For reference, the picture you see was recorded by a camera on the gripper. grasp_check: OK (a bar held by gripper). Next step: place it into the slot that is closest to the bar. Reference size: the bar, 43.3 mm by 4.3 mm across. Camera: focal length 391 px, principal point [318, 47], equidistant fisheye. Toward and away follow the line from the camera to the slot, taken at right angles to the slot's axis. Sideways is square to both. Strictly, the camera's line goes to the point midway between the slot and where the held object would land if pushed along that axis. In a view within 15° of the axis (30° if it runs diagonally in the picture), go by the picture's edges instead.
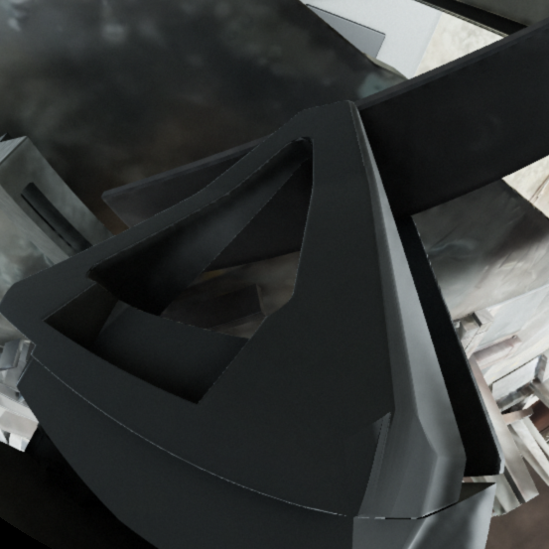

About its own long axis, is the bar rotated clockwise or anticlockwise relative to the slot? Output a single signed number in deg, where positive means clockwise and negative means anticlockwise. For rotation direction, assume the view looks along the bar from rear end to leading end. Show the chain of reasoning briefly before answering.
Across its leading end, its midline runs from [102, 194] to [180, 273]
Matched to the slot, that would run from [101, 195] to [180, 272]
So it's rolled about 1° clockwise
=> +1
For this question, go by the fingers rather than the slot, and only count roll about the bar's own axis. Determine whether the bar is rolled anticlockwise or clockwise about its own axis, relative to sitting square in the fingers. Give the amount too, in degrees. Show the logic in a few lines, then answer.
Across its leading end, its midline runs from [102, 194] to [180, 273]
Square in the fingers, that would run from [101, 195] to [180, 272]
So it's rolled about 2° clockwise
=> Clockwise, 2°
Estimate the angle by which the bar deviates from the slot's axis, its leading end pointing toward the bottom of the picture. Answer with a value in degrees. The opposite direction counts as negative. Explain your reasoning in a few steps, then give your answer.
Leading end at [143, 237]
50 mm back along its center line: [266, 206]
If it were straight, that would be at [254, 249]
The difference has a component of 45.7 px toward the top of the picture
At about 3.51 px/mm, that's 45.7 / 3.51 = 13.0 mm
Its rear end leans asin(13.0 / 50) = 15° that way, so its leading end points toward the bottom of the picture
=> +15
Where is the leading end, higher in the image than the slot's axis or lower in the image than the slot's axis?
Higher
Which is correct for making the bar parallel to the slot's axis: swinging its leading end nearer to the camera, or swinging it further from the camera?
Further
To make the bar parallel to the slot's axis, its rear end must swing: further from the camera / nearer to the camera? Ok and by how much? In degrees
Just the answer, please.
Nearer, 9°
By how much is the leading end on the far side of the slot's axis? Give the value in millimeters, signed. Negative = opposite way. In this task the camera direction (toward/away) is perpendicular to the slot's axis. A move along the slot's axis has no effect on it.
+13.6
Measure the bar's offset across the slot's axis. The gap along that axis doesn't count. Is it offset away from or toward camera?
Away
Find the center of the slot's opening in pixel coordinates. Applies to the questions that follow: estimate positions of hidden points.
[65, 230]
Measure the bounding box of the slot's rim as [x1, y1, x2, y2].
[19, 180, 108, 273]
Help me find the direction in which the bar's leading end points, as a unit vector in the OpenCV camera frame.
[-0.90, 0.39, 0.17]
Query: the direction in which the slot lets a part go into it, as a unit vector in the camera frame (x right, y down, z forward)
[-0.87, 0.25, 0.43]
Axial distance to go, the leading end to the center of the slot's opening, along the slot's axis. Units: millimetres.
35.3 mm
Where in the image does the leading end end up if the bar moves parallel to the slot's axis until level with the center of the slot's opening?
[94, 229]
